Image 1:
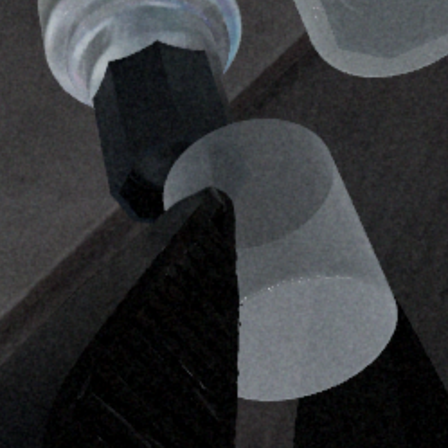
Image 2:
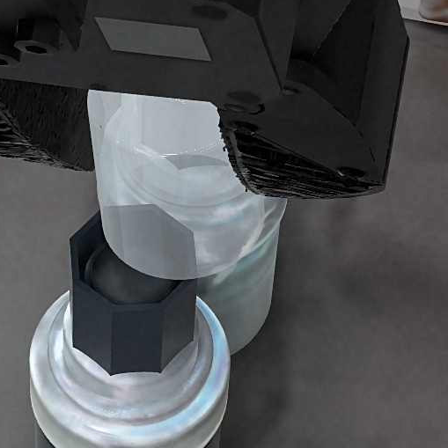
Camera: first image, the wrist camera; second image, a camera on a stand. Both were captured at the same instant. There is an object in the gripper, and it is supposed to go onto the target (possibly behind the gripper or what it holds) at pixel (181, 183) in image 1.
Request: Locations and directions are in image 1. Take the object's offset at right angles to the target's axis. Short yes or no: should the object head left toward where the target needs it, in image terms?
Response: Yes
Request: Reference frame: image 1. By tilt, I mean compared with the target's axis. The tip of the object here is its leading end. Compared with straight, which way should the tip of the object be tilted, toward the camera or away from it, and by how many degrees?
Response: Toward the camera, 8°
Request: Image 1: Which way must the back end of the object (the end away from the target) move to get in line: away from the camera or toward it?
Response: Away from the camera
